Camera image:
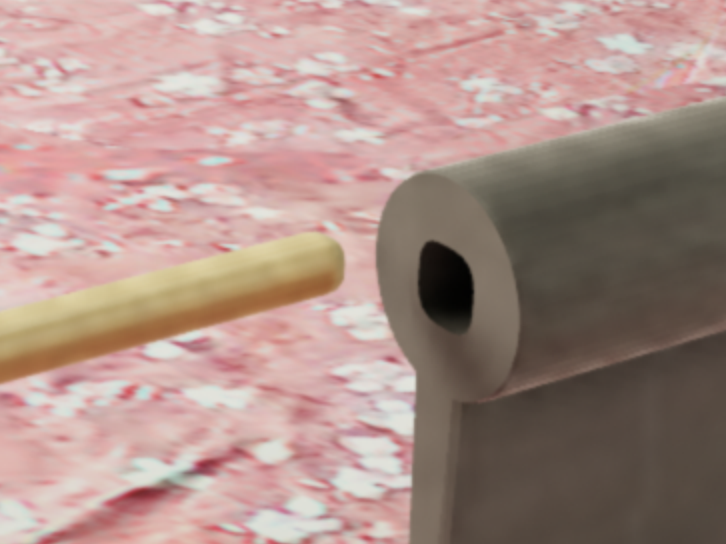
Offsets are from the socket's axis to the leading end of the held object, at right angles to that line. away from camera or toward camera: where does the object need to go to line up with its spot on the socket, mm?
toward camera, 7.6 mm

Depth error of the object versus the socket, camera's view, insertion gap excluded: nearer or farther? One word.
farther

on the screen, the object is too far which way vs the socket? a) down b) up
b

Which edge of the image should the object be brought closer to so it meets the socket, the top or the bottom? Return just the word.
bottom

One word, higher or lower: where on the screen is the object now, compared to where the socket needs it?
higher
